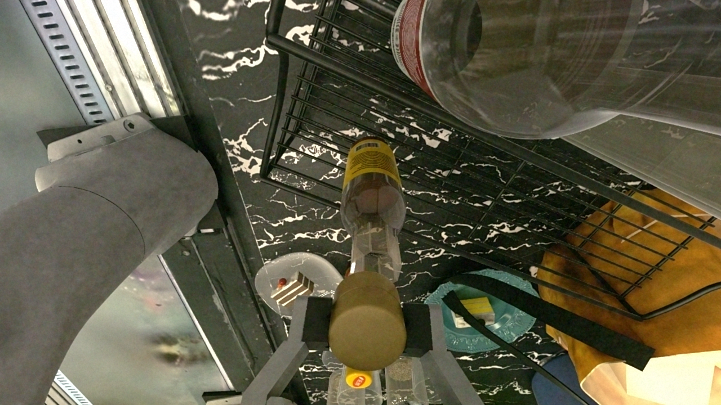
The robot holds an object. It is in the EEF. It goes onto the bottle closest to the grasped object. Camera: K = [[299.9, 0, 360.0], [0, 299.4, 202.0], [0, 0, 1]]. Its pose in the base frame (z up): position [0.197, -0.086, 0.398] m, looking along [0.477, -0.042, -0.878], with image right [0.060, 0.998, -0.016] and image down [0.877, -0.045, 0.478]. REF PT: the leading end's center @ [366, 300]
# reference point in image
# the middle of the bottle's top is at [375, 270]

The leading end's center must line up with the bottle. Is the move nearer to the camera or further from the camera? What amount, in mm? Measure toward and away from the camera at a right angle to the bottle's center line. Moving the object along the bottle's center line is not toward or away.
nearer, 10 mm

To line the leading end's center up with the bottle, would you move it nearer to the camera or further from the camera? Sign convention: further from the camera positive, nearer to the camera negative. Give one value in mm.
-10

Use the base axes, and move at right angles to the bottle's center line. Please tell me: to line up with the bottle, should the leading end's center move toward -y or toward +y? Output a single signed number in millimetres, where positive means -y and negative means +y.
-5

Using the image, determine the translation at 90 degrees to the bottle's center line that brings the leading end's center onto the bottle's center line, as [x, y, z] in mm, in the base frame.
[-9.9, 4.8, 0.0]

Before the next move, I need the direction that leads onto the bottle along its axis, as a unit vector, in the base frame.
[0.00, 0.00, -1.00]

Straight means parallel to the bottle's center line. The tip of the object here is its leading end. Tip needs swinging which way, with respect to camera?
Toward the camera.

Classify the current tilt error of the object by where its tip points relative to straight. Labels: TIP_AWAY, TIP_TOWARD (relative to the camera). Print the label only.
TIP_AWAY

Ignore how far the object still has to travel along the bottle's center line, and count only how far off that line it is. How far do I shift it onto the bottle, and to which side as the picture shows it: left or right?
5 mm to the right

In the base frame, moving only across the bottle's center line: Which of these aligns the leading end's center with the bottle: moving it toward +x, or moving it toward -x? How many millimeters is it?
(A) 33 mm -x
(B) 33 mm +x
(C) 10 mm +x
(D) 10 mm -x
D

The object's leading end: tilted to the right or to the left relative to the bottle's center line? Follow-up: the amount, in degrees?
left, 1.3°

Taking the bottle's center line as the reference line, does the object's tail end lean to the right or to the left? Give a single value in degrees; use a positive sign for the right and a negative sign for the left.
1.3
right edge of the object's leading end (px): [399, 299]
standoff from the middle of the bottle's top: 8 mm
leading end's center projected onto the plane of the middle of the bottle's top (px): [366, 286]
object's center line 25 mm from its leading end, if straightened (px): [366, 350]
